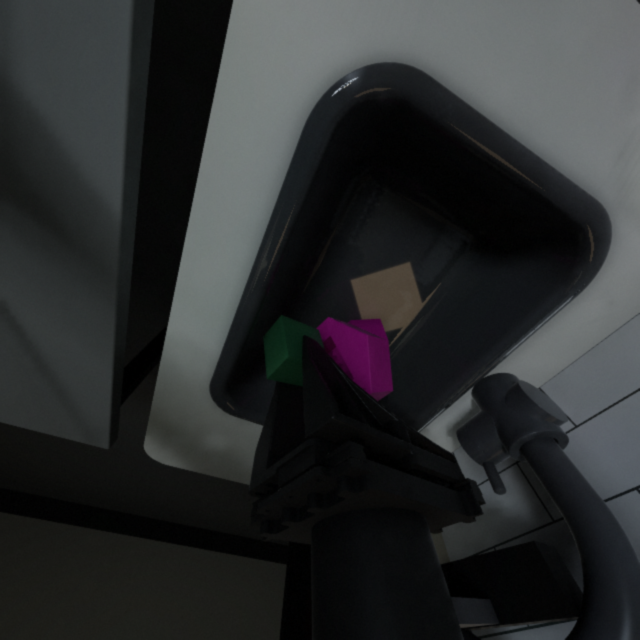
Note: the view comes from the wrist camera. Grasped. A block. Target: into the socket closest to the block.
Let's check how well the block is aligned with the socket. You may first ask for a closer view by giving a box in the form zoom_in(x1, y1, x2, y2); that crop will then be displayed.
zoom_in(250, 290, 390, 430)
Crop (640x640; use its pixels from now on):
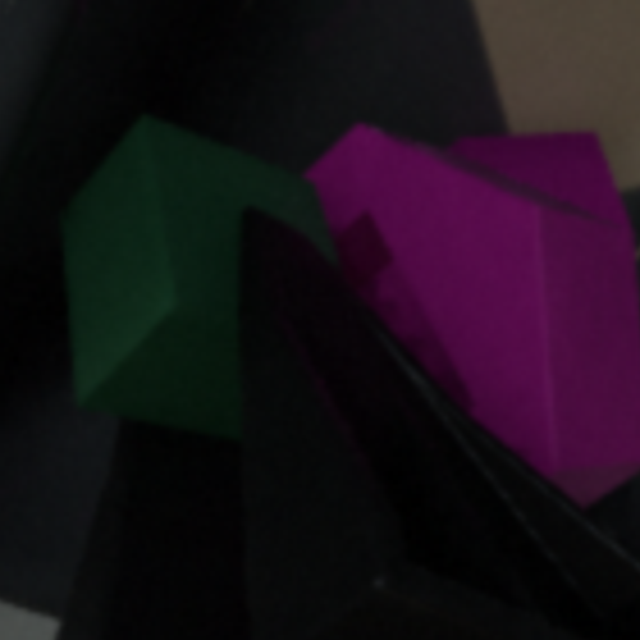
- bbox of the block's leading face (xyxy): [230, 181, 369, 448]
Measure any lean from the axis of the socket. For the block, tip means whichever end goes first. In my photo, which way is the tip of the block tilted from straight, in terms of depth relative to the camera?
Toward the camera
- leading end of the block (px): [293, 309]
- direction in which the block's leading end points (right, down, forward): [0.76, 0.32, 0.57]
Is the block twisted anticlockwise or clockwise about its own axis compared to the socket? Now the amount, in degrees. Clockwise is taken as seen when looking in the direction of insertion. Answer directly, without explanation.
clockwise, 1 deg
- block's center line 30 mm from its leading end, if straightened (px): [165, 297]
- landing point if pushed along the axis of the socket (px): [318, 312]
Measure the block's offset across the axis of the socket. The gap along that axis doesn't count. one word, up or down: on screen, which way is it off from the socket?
up
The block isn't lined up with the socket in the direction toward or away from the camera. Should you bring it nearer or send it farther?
Nearer
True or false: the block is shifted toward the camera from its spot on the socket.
False
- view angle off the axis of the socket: 37 deg
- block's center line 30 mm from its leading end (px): [145, 264]
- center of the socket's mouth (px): [363, 348]
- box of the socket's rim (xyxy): [267, 208, 476, 494]
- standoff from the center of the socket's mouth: 6.8 mm
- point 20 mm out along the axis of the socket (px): [287, 343]
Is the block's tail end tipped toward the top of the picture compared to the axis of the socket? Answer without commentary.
yes
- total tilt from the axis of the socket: 16 deg
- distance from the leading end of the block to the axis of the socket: 11.8 mm
